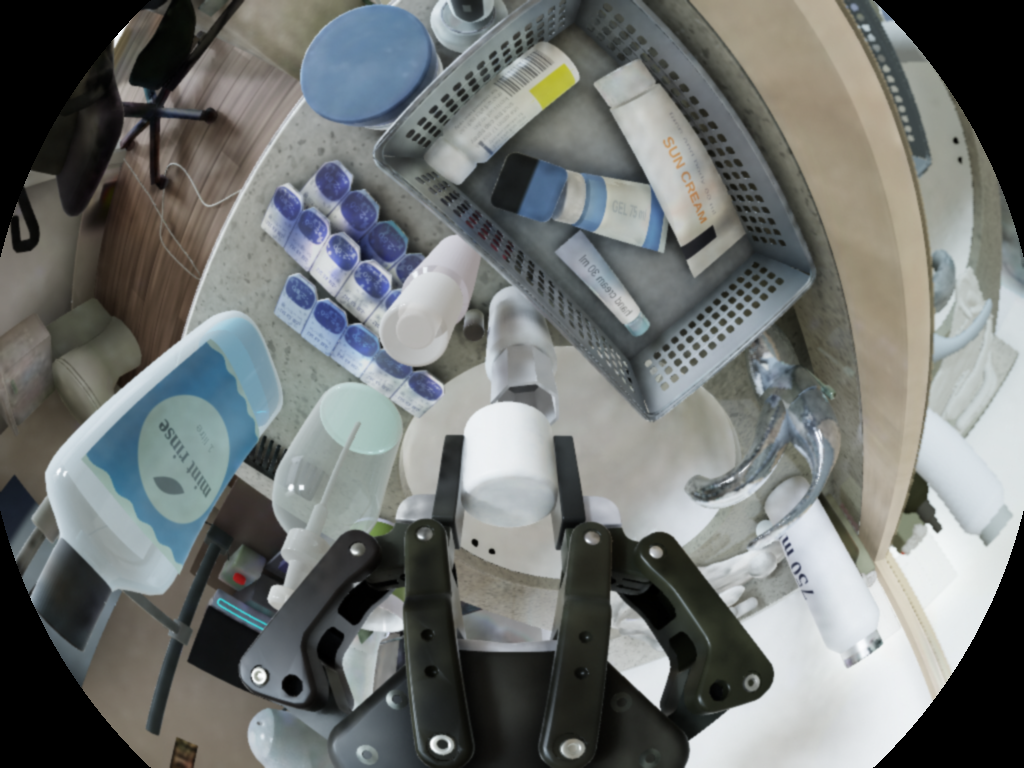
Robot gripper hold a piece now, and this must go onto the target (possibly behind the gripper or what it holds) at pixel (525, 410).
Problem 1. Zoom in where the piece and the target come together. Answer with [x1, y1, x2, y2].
[410, 330, 610, 530]
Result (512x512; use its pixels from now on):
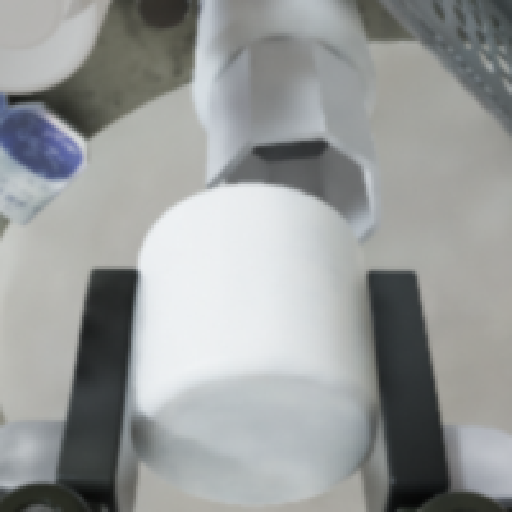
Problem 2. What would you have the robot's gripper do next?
Swing the piece's tail end 4° to the near side, pivoting on its leading end. Move the piece 8 mm right and 5 mm to the near side. Then guide it straight on.
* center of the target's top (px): (296, 206)
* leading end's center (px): (250, 263)
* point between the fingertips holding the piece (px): (255, 311)
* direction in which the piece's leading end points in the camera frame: [-0.02, -0.59, 0.81]
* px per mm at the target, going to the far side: 5.1
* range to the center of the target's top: 14.6 cm
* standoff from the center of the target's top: 7 mm
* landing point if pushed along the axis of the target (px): (250, 236)
